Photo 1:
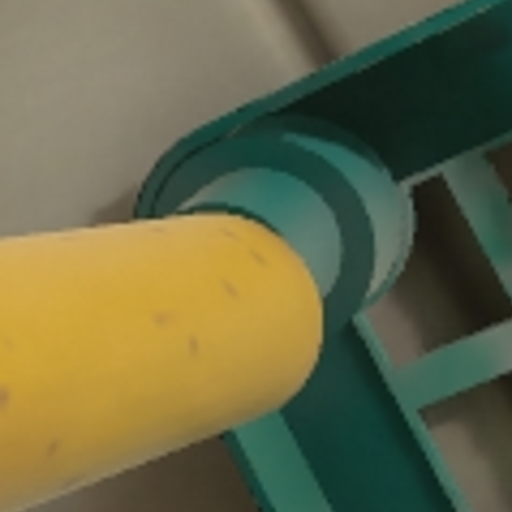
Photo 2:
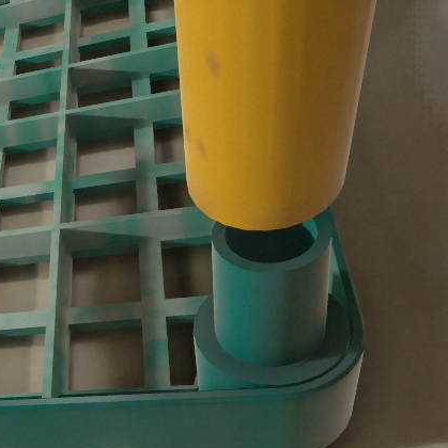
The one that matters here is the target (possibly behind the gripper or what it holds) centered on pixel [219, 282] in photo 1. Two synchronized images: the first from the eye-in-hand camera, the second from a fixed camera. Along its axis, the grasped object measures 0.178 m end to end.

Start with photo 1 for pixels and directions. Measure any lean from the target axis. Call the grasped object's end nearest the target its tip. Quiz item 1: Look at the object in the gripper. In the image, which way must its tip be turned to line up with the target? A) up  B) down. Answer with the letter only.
A

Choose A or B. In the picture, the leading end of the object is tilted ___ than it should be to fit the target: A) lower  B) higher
A

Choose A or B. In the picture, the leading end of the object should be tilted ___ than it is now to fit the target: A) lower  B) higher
B

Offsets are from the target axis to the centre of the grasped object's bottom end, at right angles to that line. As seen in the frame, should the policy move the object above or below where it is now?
Above

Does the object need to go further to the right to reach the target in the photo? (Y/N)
N

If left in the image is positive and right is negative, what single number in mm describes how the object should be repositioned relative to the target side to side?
+1.7 mm

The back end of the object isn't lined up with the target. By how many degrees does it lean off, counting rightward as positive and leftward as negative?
-4°

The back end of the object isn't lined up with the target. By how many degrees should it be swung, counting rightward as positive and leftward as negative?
+4°

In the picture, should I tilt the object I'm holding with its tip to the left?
Yes
